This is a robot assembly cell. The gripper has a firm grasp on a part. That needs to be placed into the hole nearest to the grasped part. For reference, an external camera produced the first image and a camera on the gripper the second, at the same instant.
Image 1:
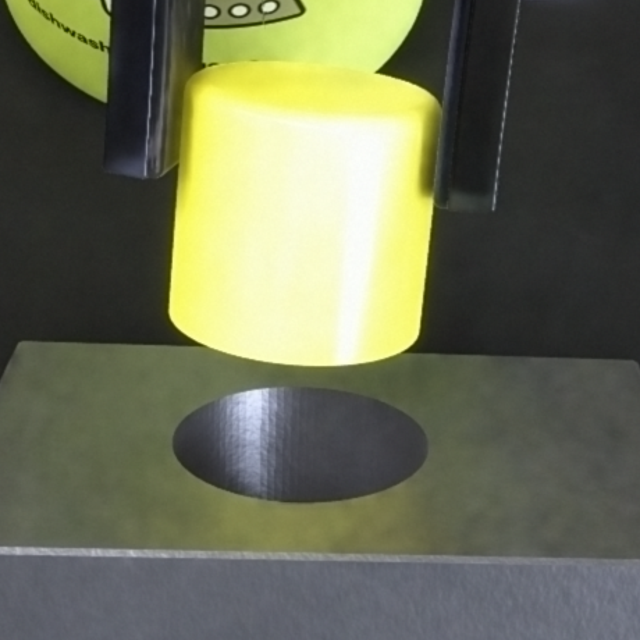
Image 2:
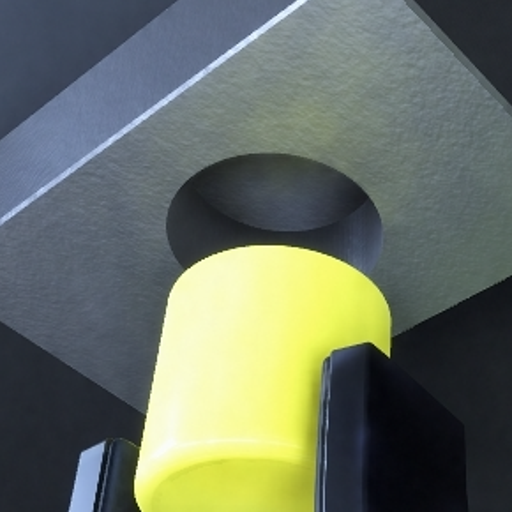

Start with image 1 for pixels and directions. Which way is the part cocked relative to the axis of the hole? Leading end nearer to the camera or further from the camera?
Nearer

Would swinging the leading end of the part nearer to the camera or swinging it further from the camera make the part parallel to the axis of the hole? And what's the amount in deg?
Further, 2 degrees

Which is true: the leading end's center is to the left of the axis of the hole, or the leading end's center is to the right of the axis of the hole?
Left

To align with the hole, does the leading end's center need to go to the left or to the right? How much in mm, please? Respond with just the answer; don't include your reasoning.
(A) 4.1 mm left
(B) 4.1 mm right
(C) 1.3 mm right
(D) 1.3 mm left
C

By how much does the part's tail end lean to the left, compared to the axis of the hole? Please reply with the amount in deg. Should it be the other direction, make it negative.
-3

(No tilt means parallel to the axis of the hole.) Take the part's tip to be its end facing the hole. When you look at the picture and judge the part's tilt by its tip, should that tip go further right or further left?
The tip should go further right.

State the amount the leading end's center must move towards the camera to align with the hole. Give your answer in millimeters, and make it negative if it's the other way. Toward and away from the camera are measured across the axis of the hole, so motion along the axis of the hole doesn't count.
1.3

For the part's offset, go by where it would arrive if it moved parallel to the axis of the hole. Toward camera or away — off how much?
1.3 mm away from the camera.

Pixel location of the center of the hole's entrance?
(301, 440)

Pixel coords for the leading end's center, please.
(295, 319)

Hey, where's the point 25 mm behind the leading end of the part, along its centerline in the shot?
(312, 121)

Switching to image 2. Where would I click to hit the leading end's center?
(279, 318)

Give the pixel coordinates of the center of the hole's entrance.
(274, 235)

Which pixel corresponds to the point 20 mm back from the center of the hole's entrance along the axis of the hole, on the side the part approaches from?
(264, 339)

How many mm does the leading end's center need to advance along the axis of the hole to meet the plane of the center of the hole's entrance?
16.1 mm

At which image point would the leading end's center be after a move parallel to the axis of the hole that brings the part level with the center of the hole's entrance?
(286, 236)

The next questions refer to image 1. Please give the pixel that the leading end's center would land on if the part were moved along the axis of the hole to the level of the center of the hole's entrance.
(291, 435)

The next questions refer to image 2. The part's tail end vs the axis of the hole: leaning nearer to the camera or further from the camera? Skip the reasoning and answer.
Further

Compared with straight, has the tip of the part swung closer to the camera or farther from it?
closer

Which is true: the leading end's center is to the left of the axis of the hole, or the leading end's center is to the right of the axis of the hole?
Right

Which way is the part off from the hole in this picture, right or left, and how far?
Right, 1.8 mm
